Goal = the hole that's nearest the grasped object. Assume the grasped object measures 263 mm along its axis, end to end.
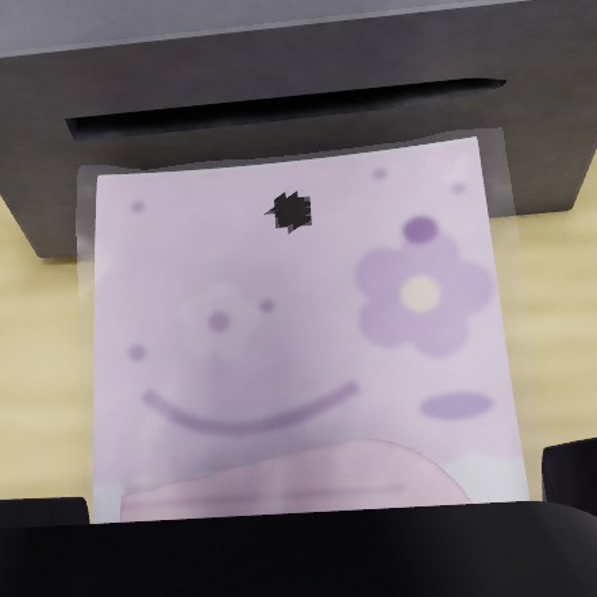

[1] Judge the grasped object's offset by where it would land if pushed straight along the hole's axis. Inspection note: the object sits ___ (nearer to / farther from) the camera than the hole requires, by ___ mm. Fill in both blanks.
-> Farther from, 4.8 mm

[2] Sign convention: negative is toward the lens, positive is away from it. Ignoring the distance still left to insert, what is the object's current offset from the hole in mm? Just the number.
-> 4.8

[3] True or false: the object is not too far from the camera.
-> False
